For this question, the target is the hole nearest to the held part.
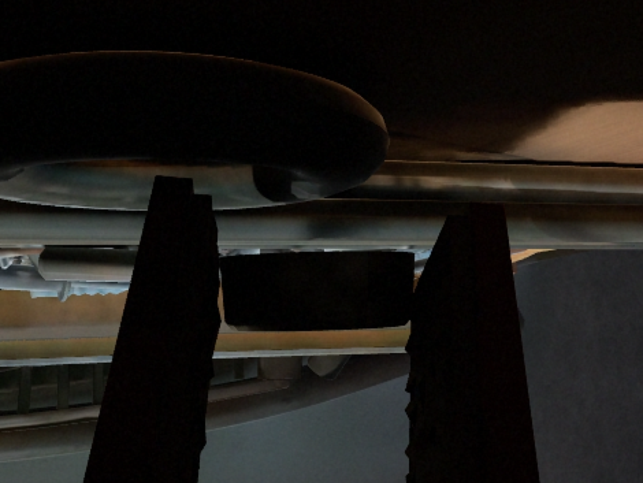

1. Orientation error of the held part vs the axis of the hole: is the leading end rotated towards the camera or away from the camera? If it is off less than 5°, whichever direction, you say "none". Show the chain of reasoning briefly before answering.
If it were straight, the held part would be seen about 86° from end-on
It's seen about 87° from end-on
Its tail end leans 87 - 86 = 1° away from the camera, so its leading end points towards the camera
So: none
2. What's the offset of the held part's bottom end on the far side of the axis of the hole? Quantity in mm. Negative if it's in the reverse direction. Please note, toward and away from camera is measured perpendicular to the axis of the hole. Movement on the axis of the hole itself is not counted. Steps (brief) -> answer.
Leading end at (317, 256), hole at (161, 188)
Gap along the axis ≈ 7.9 mm
Pushed straight in, it lands at (316, 190)
Its miss has a component of 2.6 px away from the camera
Scale that way ≈ 1.25 px/mm
Offset = 2.6 / 1.25 = 2.1 mm
So: 2.1
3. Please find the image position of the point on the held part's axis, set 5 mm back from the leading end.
(318, 298)
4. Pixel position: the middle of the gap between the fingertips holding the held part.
(323, 250)
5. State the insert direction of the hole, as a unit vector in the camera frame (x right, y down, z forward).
[-0.02, -1.00, 0.09]
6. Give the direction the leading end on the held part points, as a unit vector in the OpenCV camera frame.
[-0.03, -1.00, 0.07]
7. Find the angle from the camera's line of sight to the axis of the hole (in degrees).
82°
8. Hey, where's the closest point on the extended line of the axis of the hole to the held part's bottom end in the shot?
(162, 257)
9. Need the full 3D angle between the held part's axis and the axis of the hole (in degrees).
1°
